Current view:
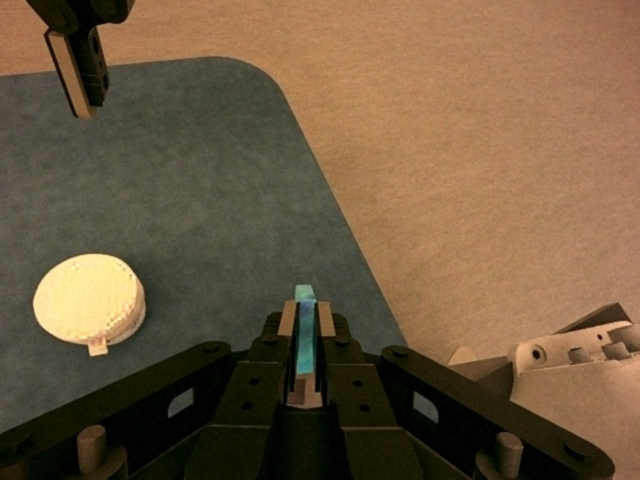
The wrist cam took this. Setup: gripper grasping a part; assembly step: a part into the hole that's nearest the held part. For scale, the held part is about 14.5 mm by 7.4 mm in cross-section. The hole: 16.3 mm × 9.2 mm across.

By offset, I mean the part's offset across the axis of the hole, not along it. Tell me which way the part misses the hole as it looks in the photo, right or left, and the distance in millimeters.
Right, 2 millimeters

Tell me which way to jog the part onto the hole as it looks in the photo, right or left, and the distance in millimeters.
Left, 2 millimeters

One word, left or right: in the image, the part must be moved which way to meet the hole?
left

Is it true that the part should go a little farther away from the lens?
No

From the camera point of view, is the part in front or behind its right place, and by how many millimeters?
Behind, 5 mm

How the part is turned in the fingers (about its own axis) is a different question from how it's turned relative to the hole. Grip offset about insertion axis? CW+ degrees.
-11°

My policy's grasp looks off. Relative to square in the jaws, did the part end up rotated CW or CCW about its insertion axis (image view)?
CCW

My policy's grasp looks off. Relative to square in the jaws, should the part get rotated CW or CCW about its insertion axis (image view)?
CW

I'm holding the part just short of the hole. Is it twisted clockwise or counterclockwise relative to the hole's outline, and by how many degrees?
Counterclockwise, 10 degrees.

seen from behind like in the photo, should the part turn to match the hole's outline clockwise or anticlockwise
clockwise
